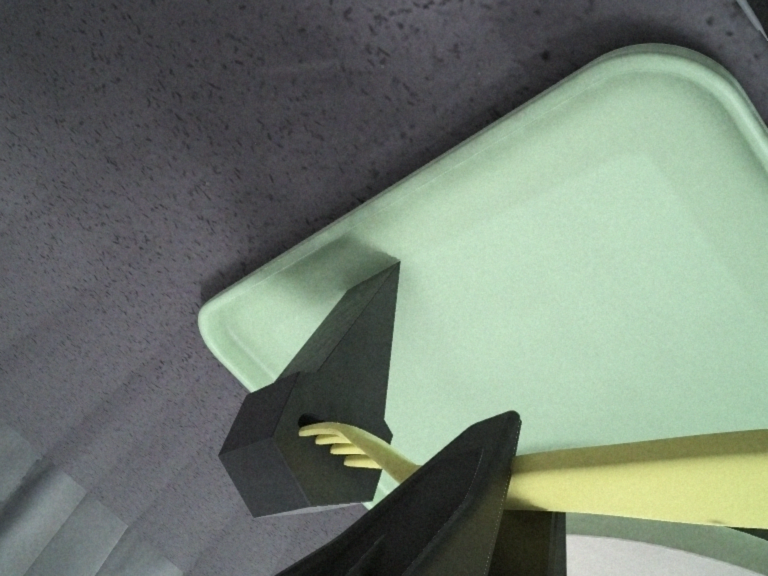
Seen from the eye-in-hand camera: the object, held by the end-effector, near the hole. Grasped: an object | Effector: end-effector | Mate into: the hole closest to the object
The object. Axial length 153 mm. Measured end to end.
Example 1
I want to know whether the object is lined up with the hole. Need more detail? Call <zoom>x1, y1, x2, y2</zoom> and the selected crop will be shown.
<zoom>190, 306, 460, 576</zoom>
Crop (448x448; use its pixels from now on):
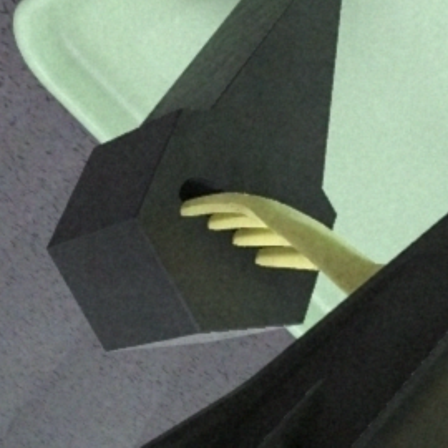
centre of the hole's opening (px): [243, 215]
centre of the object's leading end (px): [223, 231]
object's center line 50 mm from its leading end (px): [394, 223]
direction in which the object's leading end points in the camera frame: [-0.58, 0.20, 0.79]
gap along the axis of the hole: 2.3 mm
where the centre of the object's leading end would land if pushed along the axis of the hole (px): [216, 233]
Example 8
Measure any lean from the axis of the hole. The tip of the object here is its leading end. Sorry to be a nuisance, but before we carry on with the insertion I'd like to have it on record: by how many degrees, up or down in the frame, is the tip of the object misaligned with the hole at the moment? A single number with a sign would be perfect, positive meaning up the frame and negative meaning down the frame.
+7°
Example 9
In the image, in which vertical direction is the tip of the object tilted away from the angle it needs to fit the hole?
Up
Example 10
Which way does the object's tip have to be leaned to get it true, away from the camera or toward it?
Toward
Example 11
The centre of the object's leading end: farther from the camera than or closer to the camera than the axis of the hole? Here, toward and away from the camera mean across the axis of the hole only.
closer
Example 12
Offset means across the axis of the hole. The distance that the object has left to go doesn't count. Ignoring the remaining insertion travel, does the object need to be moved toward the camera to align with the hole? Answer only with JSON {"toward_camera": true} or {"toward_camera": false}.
{"toward_camera": false}
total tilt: 9°
